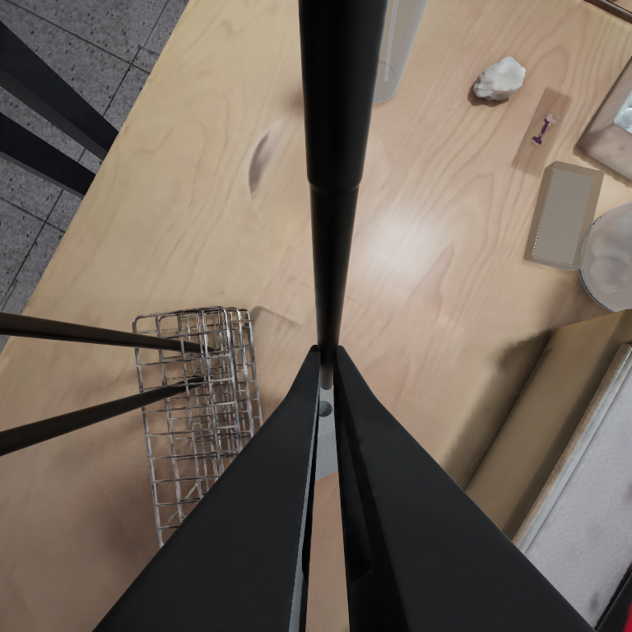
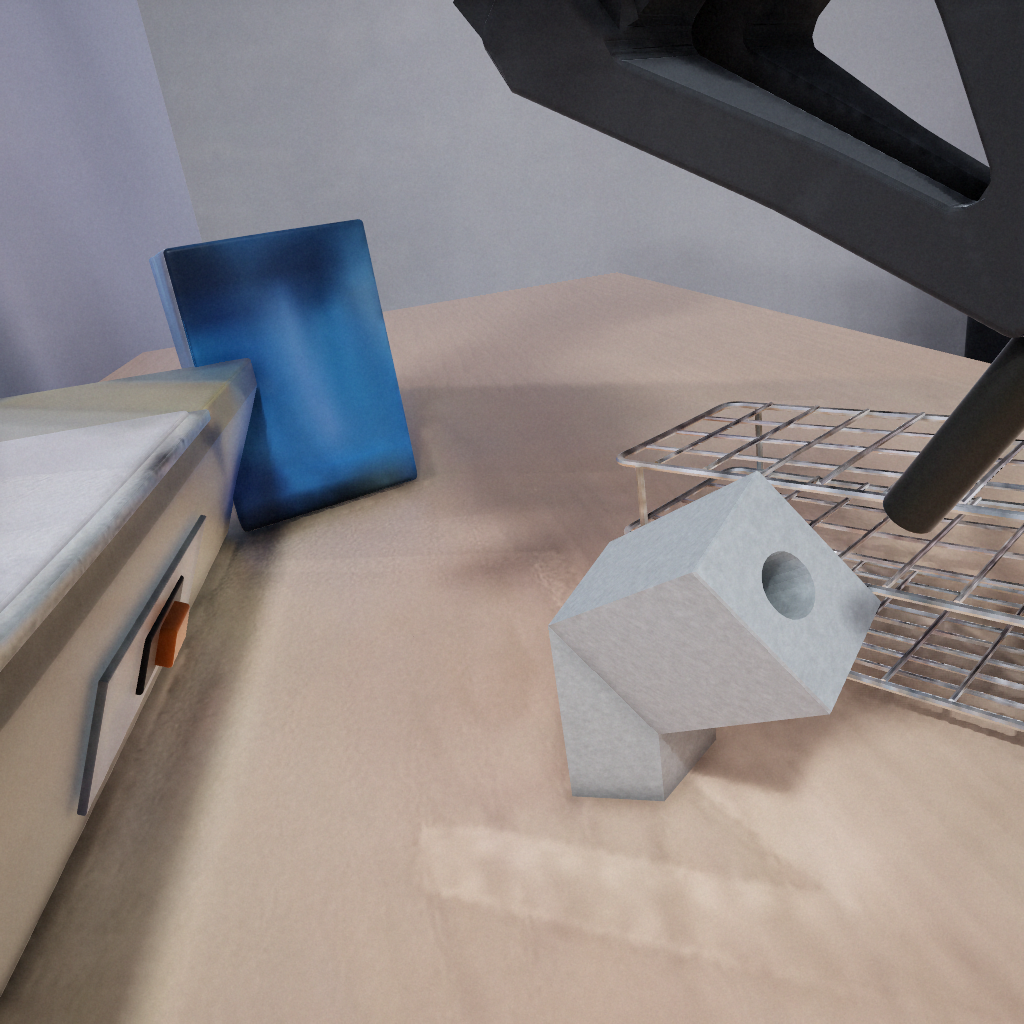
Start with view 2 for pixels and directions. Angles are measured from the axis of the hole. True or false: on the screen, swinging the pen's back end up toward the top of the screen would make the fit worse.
True

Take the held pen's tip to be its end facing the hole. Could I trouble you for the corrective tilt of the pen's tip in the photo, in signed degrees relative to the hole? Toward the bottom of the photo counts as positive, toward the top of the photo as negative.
-26°

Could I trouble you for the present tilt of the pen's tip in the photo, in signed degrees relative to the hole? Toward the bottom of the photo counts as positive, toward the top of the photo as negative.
+26°

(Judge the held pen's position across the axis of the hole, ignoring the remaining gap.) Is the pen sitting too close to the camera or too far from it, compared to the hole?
Too close

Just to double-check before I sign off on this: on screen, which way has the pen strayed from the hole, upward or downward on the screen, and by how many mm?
Upward, 4.5 mm

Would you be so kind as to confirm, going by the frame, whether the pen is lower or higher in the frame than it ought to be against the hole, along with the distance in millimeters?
Higher, 4.5 mm

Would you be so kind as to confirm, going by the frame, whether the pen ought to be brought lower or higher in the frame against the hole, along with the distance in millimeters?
Lower, 4.5 mm

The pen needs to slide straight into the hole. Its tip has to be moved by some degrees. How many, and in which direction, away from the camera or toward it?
4 degrees, toward the camera.

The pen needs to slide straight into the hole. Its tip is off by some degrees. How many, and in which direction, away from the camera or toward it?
4 degrees, away from the camera.
